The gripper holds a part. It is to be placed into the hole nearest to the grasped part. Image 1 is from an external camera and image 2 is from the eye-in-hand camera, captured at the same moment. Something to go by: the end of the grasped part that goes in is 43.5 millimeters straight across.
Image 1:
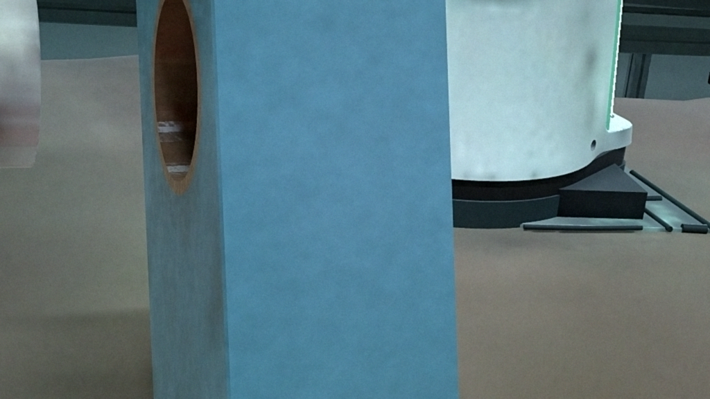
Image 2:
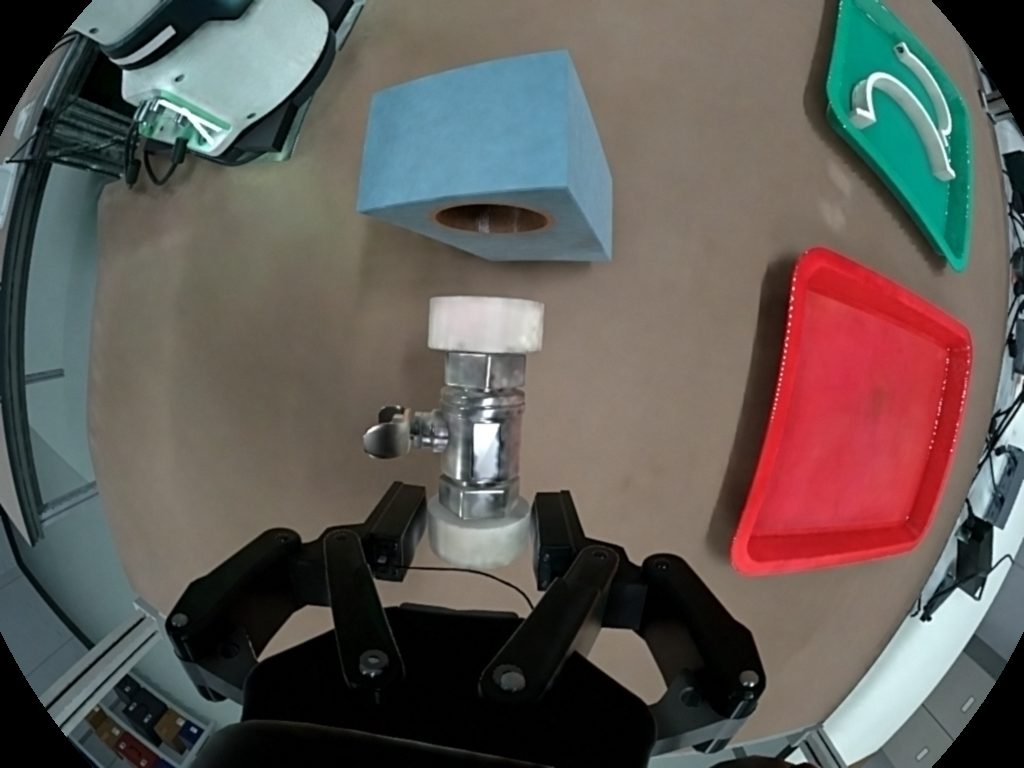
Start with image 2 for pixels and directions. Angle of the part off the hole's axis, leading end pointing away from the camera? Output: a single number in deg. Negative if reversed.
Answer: +1
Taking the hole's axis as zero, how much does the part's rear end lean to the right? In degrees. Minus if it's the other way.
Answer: -1
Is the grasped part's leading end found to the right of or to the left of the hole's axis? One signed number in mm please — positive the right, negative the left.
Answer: 0
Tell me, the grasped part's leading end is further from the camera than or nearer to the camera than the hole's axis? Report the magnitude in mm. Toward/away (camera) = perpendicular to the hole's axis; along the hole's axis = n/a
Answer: nearer, 4 mm
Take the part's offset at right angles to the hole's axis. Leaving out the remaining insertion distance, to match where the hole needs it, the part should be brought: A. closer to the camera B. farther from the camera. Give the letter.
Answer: B
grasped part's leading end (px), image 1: (30, 71)
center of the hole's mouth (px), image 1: (174, 87)
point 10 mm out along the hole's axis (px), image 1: (132, 88)
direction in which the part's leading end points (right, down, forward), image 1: [0.93, -0.03, 0.37]
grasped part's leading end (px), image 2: (487, 301)
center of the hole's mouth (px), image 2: (491, 220)
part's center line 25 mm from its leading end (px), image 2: (484, 365)
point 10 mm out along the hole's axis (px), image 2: (490, 244)
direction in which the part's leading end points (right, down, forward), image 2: [0.05, -0.99, -0.14]
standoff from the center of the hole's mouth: 33 mm
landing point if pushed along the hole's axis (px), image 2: (491, 217)
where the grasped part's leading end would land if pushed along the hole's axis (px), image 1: (175, 70)
